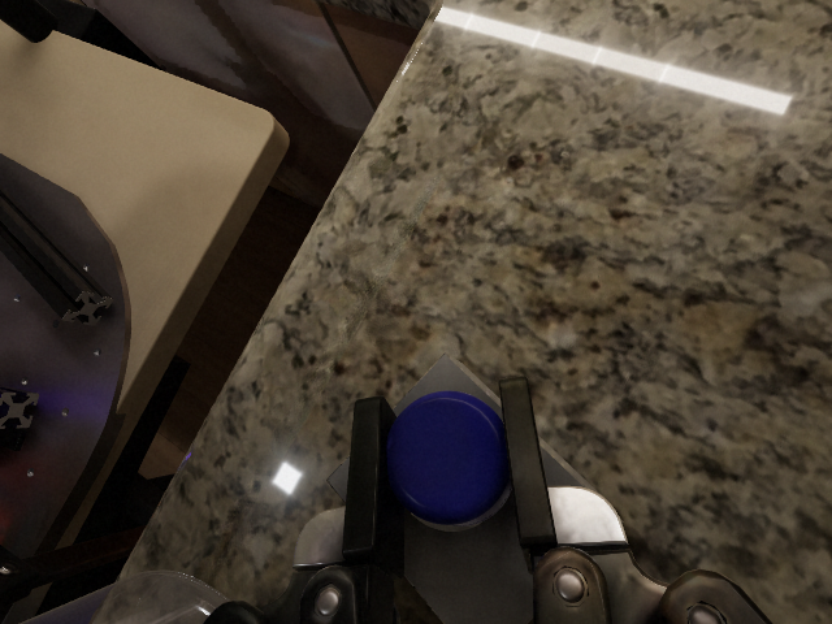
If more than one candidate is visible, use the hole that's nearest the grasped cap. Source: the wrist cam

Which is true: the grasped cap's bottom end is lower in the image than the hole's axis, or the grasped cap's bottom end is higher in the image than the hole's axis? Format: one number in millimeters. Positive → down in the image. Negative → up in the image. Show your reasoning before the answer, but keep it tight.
Leading end at [458, 465], hole at [447, 469]
Gap along the axis ≈ 7.1 mm
Pushed straight in, it lands at [462, 462]
Its miss has a component of 8.1 px up in the image
Scale that way ≈ 3.68 px/mm
Offset = 8.1 / 3.68 = 2.2 mm
Answer: -2.2
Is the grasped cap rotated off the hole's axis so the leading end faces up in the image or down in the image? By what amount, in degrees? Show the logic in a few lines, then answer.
Leading end at [458, 465]
20 mm back along its center line: [445, 452]
If it were straight, that would be at [445, 475]
The difference has a component of 22.5 px up in the image
At about 4.56 px/mm, that's 22.5 / 4.56 = 4.9 mm
Its back end leans asin(4.9 / 20) = 14° that way, so its leading end points down in the image
Answer: 14° down
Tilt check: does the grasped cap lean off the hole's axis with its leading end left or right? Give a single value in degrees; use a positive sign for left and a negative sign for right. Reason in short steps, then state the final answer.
Leading end at [458, 465]
20 mm back along its center line: [445, 452]
If it were straight, that would be at [445, 475]
The difference has a component of 0.1 px left
At about 4.29 px/mm, that's 0.1 / 4.29 = 0.0 mm
Its back end leans asin(0.0 / 20) = 0° that way
Answer: 0
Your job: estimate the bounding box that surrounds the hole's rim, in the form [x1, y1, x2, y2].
[393, 411, 506, 531]
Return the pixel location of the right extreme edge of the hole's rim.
[506, 471]
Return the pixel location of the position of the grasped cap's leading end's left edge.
[405, 463]
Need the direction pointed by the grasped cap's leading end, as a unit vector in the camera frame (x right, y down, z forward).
[0.24, 0.44, 0.87]
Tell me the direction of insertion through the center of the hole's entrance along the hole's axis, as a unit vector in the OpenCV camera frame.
[0.24, 0.20, 0.95]
